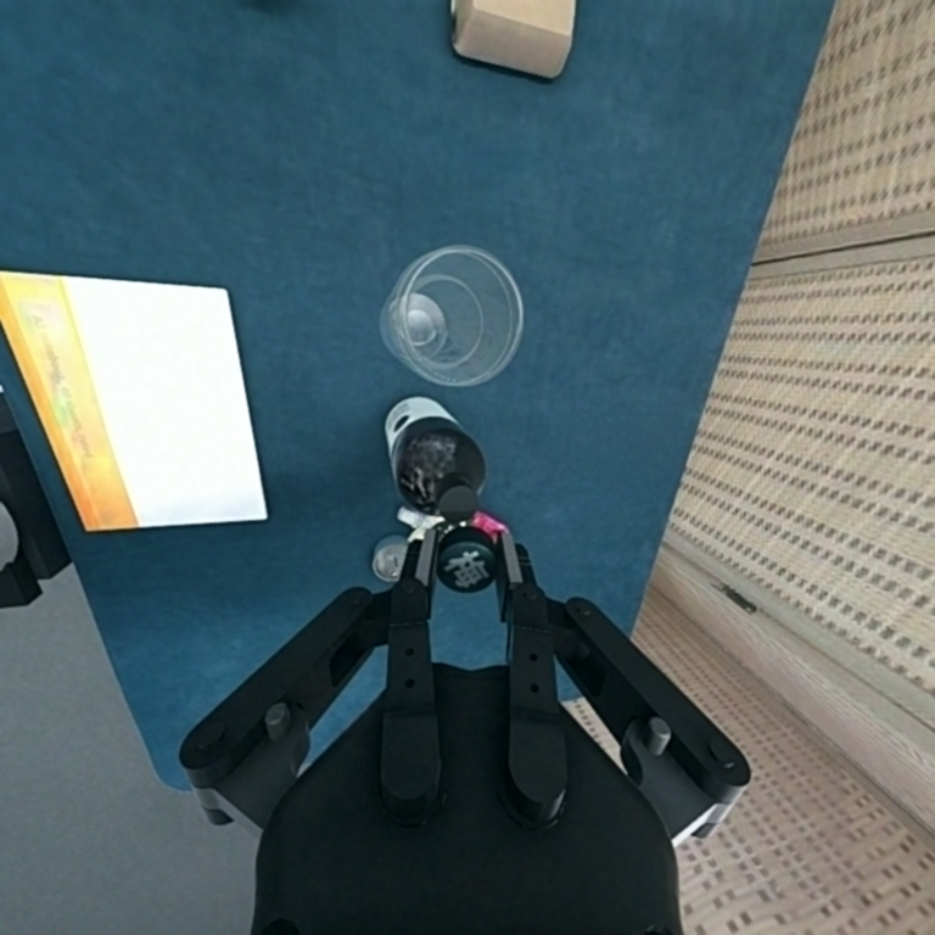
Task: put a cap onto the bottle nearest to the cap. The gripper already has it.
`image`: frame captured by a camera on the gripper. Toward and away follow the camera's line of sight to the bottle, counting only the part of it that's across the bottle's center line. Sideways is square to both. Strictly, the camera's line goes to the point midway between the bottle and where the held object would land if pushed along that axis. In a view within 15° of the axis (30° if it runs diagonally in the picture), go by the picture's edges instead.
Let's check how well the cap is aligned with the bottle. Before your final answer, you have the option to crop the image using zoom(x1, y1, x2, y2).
zoom(410, 450, 550, 590)
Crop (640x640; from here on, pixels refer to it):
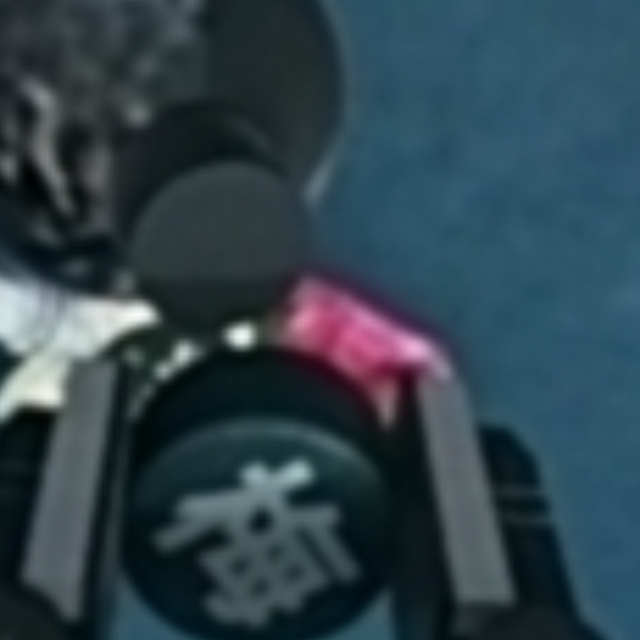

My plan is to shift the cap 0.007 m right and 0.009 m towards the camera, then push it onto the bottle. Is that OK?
Not yet. Swing the cap's back end 14 degrees right and 6 degrees away from the camera, pivoting on its leading end. Then make that move, and push it straight on.
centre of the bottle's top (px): (222, 250)
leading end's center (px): (258, 457)
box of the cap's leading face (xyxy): [125, 342, 392, 565]
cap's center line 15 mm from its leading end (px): (259, 544)
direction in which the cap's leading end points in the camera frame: [-0.01, -0.36, 0.93]
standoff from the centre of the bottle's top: 0.028 m
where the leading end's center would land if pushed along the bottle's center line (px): (200, 330)
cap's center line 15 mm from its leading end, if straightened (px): (297, 541)
